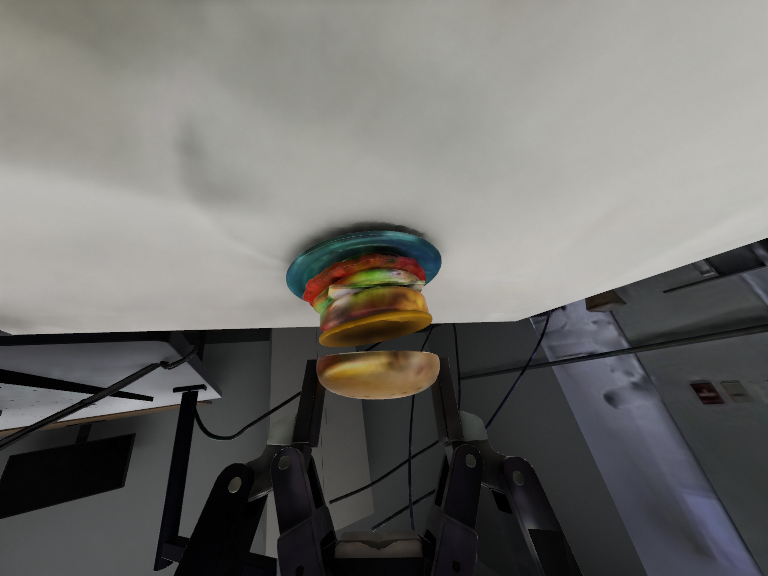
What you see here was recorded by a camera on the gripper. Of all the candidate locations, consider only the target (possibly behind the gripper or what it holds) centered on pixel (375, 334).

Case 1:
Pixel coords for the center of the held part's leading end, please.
[378, 356]
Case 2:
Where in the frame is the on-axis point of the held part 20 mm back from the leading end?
[379, 395]
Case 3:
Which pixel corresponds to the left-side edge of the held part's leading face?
[318, 358]
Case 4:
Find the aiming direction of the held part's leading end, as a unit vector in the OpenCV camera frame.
[-0.03, -0.93, 0.37]
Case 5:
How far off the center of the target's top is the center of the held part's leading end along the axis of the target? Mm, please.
13.8 mm
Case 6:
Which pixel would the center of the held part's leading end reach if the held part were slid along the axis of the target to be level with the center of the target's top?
[375, 333]
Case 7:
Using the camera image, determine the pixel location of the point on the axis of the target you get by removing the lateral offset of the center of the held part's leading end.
[378, 357]
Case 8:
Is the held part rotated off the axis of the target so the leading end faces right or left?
Right
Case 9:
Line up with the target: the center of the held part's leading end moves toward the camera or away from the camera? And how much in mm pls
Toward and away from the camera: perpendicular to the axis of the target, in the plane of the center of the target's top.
Hard to tell from this view: probably between 2.0 mm away and 15.0 mm away. I'd look again from closer, or from another side.
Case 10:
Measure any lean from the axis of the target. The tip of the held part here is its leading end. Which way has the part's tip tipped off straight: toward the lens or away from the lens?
Toward the lens, by 1.6°.
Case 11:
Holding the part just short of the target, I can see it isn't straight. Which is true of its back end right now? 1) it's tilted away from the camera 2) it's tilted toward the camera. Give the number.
1
